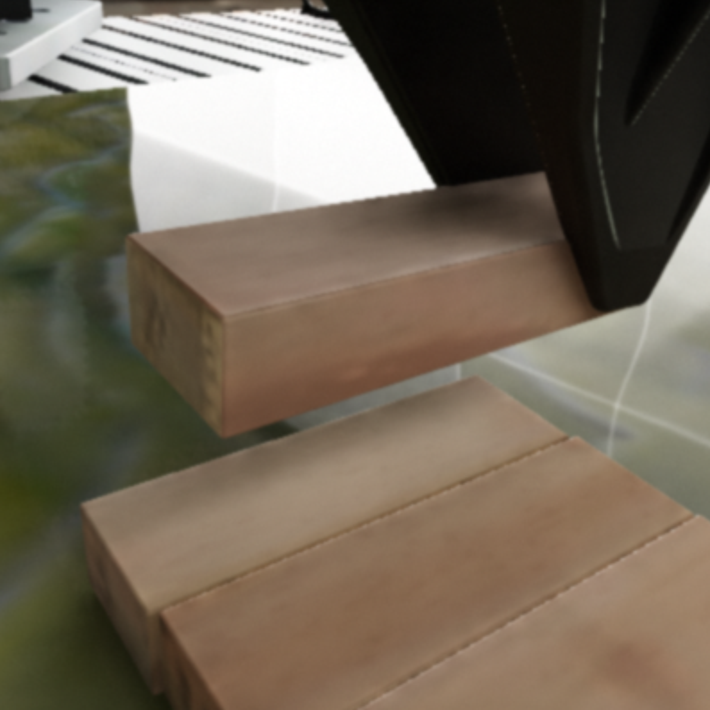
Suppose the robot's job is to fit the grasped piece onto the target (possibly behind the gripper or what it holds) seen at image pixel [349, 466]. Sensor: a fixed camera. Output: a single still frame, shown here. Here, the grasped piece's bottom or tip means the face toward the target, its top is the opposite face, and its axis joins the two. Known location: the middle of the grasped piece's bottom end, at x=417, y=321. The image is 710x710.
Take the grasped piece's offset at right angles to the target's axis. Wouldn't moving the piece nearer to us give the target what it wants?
Yes

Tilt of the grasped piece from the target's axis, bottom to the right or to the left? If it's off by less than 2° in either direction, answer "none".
none

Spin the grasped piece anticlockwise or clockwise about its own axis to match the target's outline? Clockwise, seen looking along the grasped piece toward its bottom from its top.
clockwise

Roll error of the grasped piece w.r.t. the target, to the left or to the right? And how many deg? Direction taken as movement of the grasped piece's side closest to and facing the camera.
2° right
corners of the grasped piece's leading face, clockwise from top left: x=130, y=343, x=533, y=250, x=643, y=304, x=222, y=441
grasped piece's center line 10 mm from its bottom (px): x=425, y=257
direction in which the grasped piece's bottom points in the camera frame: [-0.11, 0.87, 0.49]
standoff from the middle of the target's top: 24.6 mm
